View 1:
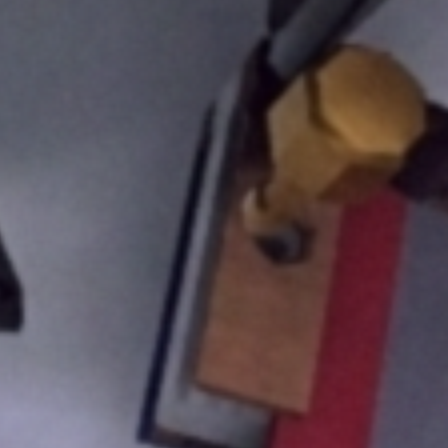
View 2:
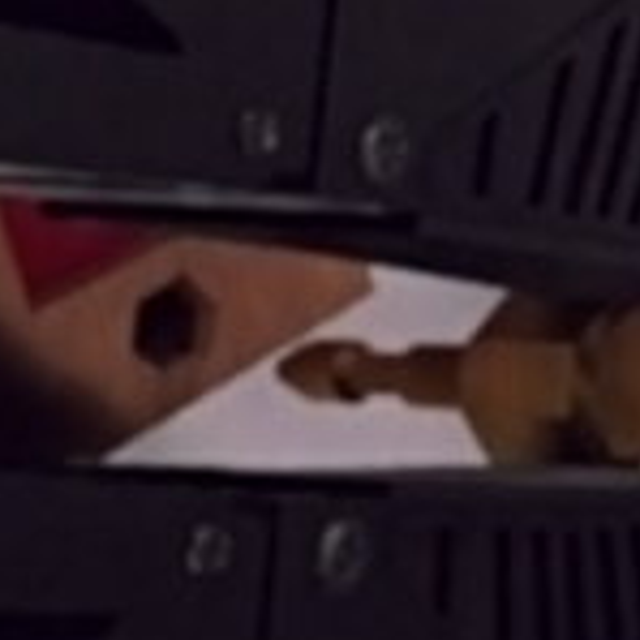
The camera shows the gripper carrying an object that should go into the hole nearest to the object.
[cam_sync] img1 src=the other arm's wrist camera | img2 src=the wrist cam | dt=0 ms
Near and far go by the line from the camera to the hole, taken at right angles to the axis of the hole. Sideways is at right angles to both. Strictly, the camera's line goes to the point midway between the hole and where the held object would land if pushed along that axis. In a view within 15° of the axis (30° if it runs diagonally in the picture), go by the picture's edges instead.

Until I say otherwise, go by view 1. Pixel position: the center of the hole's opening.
(281, 232)
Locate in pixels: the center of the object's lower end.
(254, 224)
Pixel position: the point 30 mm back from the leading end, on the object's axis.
(349, 125)
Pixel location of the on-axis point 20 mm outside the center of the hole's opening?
(338, 170)
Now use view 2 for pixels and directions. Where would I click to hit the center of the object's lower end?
(282, 369)
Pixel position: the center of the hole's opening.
(174, 329)
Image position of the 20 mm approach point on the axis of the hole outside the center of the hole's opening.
(370, 341)
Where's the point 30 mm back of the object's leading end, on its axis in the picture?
(574, 382)
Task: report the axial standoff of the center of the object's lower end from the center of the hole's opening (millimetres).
7 mm
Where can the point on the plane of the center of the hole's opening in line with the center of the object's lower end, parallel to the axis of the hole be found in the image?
(221, 364)
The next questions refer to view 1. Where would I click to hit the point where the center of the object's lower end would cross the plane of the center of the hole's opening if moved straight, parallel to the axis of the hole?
(237, 244)
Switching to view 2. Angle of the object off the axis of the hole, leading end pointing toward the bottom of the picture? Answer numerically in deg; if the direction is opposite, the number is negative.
1.0
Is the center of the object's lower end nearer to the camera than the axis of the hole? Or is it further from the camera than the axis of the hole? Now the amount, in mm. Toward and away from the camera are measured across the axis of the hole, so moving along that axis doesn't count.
further, 6 mm
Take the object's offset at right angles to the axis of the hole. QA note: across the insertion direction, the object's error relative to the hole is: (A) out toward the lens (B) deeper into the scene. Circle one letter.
B
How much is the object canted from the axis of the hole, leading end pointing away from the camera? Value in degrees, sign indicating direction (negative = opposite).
0.9
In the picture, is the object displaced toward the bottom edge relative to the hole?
Yes
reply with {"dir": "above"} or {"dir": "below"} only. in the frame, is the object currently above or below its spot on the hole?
{"dir": "below"}
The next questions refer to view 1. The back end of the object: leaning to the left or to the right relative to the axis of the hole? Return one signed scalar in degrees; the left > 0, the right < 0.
-1.0
